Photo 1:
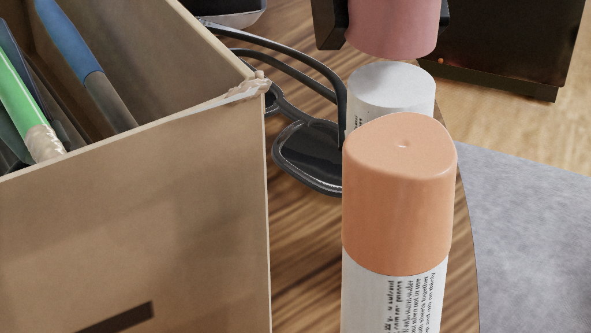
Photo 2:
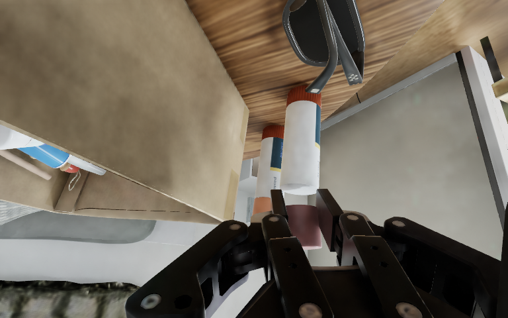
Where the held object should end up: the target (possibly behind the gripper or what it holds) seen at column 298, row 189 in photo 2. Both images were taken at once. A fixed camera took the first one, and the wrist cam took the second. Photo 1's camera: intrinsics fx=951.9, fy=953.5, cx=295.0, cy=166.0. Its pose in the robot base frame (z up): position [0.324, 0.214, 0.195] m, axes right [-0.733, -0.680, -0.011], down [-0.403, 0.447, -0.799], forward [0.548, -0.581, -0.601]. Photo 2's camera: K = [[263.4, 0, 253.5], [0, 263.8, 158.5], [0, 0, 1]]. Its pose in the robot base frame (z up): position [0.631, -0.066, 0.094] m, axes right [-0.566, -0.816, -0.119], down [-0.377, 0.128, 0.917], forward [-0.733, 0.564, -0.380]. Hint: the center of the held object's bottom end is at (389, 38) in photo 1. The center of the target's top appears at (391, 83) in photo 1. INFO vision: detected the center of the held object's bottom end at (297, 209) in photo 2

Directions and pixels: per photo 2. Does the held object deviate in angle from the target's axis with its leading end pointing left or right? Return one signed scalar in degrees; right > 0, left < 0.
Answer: -5.8

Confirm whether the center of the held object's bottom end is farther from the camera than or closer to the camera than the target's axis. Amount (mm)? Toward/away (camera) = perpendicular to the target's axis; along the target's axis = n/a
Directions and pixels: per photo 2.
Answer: 2.6 mm closer

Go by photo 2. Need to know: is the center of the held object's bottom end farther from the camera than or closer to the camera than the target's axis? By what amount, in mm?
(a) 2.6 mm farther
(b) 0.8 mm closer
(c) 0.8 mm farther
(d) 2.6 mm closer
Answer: d
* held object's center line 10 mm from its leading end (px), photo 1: (394, 7)
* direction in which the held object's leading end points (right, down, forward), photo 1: [-0.08, 0.82, 0.57]
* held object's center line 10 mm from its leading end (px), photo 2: (298, 224)
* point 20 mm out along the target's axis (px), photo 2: (297, 218)
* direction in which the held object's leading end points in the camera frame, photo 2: [0.02, -0.92, 0.39]
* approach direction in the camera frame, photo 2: [0.12, -0.92, 0.38]
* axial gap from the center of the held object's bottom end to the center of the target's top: 14.3 mm
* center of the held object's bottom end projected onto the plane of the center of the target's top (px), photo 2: (298, 188)
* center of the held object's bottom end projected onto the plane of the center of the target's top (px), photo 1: (387, 79)

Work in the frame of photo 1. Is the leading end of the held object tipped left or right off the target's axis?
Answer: left

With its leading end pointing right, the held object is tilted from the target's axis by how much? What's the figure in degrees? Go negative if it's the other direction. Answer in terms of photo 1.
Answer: -5.3
